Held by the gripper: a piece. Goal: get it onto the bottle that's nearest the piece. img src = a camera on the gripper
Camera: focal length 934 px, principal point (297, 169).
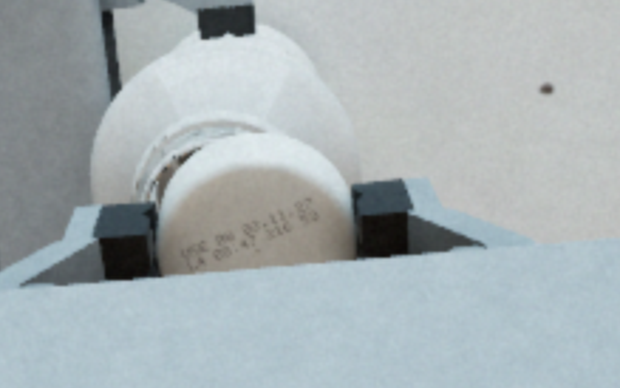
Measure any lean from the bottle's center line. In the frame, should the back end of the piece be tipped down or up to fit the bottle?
up
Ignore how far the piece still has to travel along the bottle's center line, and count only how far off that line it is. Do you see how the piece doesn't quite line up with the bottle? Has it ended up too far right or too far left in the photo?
It's ended up too far right.
